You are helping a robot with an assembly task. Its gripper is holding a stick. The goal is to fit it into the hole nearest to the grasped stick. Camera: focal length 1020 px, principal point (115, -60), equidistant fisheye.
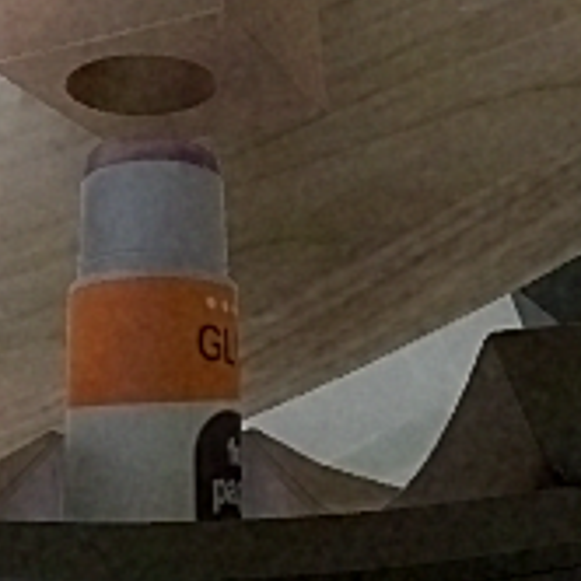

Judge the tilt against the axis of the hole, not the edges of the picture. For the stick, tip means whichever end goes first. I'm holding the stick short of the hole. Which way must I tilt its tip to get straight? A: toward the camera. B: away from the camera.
A
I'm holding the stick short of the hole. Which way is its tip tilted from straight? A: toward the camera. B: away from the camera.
B
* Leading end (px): (151, 155)
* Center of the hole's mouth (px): (141, 87)
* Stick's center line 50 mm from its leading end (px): (152, 444)
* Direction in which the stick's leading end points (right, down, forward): [0.01, -0.83, 0.57]
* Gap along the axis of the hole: 13.0 mm
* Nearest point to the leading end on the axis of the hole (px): (141, 155)
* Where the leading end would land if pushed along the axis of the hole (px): (151, 87)
